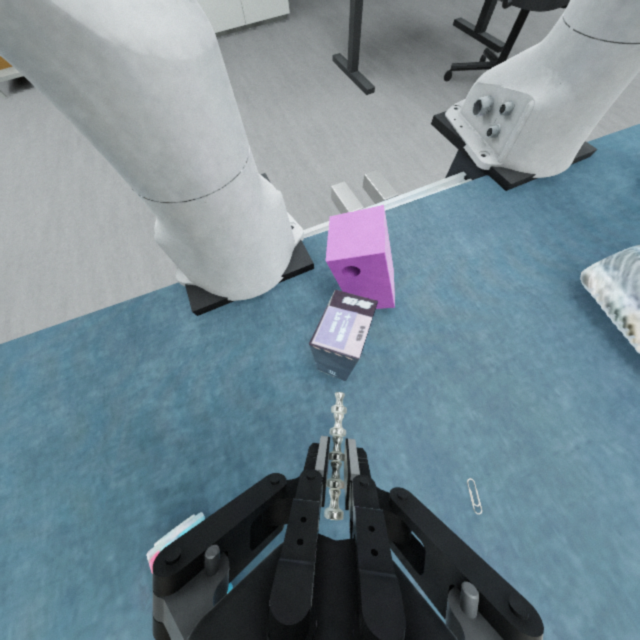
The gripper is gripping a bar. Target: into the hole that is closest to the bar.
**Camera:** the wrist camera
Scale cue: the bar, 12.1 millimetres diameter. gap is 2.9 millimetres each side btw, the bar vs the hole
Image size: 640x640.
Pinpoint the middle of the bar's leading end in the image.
x=339, y=392

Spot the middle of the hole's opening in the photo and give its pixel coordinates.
x=351, y=271

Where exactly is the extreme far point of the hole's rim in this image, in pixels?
x=350, y=276

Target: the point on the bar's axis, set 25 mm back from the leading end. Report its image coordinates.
x=338, y=426

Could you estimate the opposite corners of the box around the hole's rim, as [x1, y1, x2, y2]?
[341, 266, 360, 276]

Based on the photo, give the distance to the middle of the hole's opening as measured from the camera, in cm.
23.4 cm

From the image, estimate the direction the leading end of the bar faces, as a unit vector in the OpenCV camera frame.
[0.09, -0.85, 0.52]

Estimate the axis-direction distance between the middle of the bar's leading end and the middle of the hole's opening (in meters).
0.1112

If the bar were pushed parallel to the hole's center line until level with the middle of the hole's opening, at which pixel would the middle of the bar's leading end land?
x=345, y=274

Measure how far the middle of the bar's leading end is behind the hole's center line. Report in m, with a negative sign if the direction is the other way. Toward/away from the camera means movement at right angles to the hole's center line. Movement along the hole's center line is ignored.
+0.0053

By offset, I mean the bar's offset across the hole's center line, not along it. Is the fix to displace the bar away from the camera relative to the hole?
No

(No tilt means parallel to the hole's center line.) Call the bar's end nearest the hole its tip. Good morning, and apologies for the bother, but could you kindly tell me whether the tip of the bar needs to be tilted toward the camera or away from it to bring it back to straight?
Toward
